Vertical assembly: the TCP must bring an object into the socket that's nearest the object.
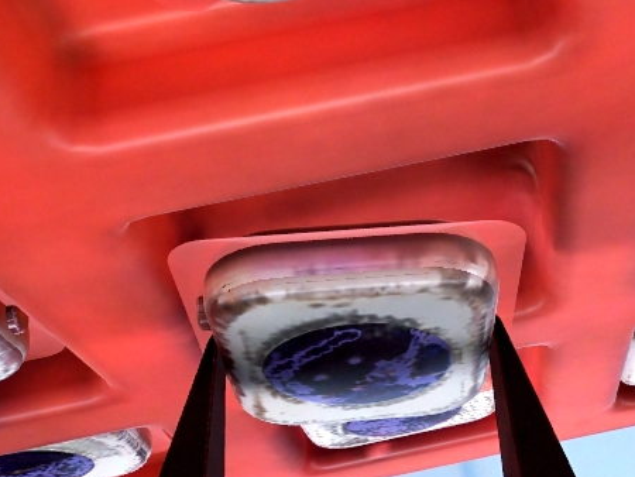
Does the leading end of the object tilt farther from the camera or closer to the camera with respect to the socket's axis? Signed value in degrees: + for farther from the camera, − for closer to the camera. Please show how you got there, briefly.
If it were straight, the object would be seen about 67° from end-on
It's seen about 61° from end-on
Its back end leans 67 - 61 = 6° closer to the camera, so its leading end points farther from the camera
=> +6
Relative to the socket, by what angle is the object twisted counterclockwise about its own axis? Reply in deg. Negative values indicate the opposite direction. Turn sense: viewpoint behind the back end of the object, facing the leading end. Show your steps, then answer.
Across its leading end, its midline runs from [218, 312] to [490, 293]
Matched to the socket, that would run from [221, 319] to [490, 286]
So it's rolled about 6° clockwise
=> -6
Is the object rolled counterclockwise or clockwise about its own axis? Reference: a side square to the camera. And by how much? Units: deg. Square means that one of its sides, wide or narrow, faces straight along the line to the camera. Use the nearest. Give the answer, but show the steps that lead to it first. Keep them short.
Across its leading end, its midline runs from [218, 312] to [490, 293]
Square to the camera, that would run from [218, 311] to [490, 294]
So it's rolled about 1° counterclockwise
=> 1 deg counterclockwise
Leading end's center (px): [355, 302]
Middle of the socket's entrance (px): [368, 275]
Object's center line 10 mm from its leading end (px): [358, 367]
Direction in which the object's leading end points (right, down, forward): [-0.09, -0.81, 0.59]
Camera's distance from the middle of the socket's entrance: 14.7 cm
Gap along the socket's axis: 3.8 mm
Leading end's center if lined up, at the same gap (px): [373, 299]
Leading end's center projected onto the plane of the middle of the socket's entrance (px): [351, 279]
